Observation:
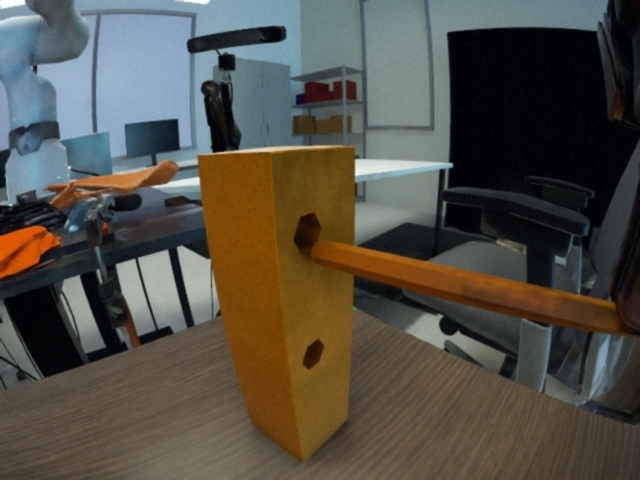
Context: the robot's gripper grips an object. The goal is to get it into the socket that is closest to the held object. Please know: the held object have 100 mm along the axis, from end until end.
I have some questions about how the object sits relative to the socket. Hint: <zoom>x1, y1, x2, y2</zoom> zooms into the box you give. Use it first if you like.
<zoom>250, 160, 420, 330</zoom>
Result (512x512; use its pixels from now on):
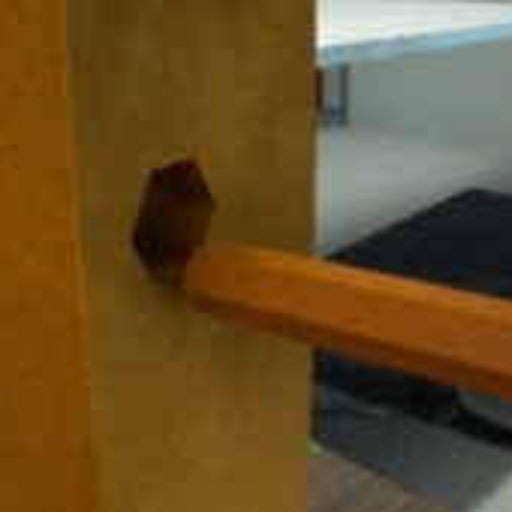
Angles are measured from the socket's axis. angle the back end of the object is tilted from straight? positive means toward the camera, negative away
+2.6°
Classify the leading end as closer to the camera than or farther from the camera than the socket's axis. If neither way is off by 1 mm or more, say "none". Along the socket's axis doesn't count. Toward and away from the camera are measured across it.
farther
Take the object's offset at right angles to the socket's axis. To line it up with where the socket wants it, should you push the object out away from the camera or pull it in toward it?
Pull in
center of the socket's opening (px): [175, 222]
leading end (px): [202, 273]
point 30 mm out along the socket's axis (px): [462, 293]
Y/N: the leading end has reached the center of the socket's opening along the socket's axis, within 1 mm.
no
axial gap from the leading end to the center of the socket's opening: 3.5 mm
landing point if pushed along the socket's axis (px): [175, 266]
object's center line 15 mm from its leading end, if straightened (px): [335, 311]
